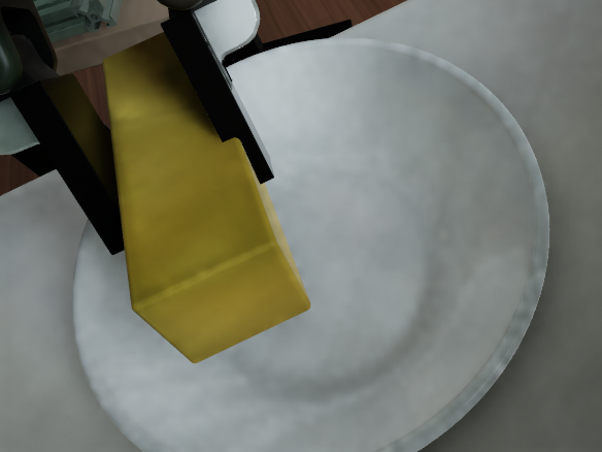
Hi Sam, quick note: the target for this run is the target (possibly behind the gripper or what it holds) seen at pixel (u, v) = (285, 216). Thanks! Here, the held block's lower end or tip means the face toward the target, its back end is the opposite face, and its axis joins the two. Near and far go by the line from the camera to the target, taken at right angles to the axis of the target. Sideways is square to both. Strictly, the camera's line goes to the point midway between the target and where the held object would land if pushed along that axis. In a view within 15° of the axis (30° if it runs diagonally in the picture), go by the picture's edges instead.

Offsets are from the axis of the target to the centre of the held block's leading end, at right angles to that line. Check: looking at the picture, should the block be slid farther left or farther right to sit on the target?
Farther right

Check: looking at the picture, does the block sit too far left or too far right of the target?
Too far left

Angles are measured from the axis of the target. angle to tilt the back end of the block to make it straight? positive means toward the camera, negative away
+3°

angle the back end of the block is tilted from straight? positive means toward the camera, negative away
-3°

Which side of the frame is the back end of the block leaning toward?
Right

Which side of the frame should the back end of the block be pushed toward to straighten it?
Left

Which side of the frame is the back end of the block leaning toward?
Right
